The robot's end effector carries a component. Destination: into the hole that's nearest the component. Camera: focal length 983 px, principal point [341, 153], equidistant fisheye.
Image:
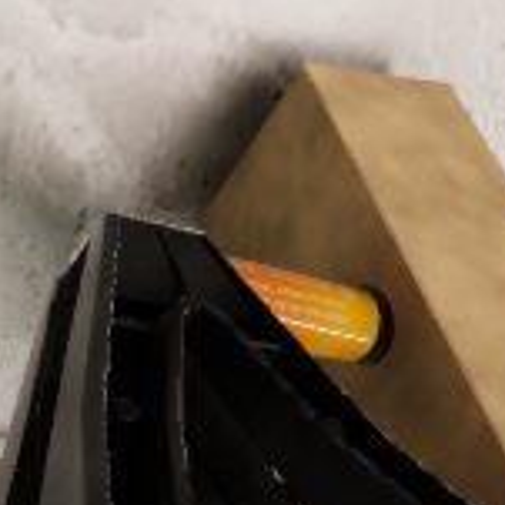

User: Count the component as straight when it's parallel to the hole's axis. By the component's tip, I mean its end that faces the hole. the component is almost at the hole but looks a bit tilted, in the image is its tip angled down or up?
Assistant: its tip is angled down.

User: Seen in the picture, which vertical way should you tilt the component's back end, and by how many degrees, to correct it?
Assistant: Down, 12°

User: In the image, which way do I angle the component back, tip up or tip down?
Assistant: Tip up

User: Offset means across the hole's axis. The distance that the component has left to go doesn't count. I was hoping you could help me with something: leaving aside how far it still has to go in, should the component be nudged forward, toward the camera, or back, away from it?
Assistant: back

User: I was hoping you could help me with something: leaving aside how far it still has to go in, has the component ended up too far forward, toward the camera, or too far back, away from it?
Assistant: forward

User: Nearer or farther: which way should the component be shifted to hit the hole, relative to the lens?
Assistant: Farther
